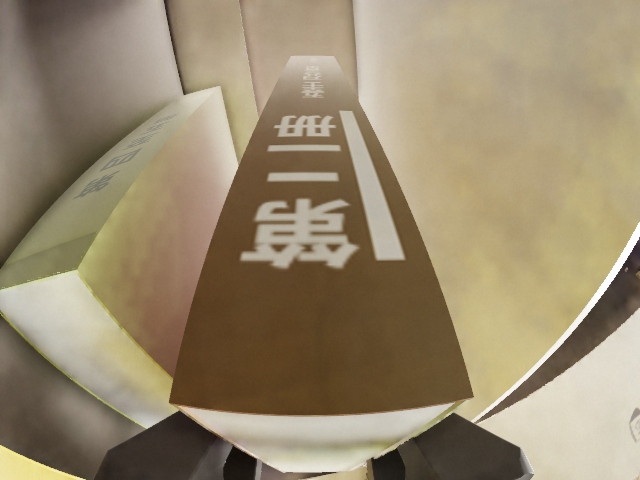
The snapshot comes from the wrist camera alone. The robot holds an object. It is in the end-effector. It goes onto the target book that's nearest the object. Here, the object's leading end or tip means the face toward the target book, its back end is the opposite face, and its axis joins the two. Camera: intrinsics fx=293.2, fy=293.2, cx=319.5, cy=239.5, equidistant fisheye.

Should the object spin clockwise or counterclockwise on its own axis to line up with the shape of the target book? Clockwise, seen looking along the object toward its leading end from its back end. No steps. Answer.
clockwise
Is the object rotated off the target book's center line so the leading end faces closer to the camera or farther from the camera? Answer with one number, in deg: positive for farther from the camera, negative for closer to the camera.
5
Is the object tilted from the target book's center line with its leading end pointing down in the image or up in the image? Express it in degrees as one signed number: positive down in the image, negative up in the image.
-11
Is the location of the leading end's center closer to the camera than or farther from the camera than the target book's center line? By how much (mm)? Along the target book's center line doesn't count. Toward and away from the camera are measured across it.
Hard to tell from this view: somewhere between 39.0 mm closer and 23.0 mm closer. A closer look or another angle would help.
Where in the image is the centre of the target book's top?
(229, 226)
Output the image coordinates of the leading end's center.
(280, 219)
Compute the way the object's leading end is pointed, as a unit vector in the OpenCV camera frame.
[-1.00, 0.01, -0.03]
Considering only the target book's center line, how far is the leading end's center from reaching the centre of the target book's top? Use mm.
36.8 mm
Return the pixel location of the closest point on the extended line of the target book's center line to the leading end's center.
(280, 215)
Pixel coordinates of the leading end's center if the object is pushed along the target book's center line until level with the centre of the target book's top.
(222, 231)
